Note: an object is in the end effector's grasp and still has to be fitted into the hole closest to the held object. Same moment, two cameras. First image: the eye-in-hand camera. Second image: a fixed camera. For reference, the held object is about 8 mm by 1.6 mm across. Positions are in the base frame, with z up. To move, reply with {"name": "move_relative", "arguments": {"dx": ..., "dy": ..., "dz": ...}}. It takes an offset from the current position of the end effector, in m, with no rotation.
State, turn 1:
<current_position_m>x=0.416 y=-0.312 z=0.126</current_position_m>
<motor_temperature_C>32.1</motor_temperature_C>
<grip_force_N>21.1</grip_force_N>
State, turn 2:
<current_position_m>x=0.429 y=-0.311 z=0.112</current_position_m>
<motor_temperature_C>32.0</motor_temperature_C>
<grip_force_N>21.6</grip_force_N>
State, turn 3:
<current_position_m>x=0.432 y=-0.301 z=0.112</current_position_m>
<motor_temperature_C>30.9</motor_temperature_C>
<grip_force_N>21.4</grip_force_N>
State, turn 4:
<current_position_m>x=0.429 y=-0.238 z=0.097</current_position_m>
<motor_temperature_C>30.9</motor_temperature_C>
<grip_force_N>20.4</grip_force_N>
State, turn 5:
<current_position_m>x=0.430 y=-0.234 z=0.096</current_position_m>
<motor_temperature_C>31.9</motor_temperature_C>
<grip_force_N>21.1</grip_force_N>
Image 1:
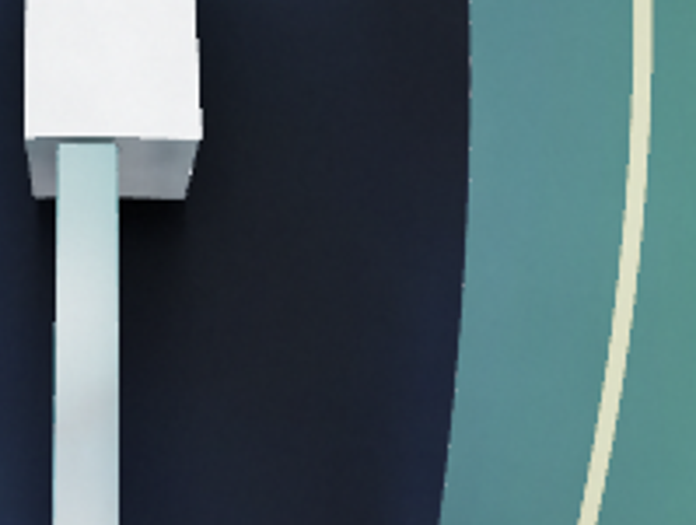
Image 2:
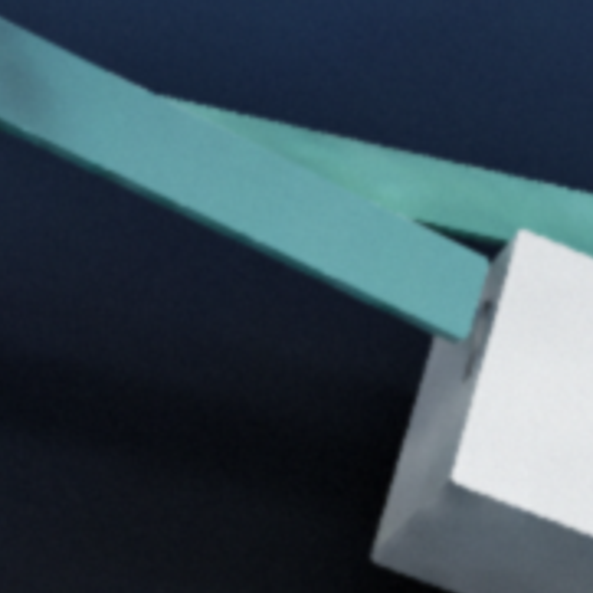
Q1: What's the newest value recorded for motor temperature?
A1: 31.9 C
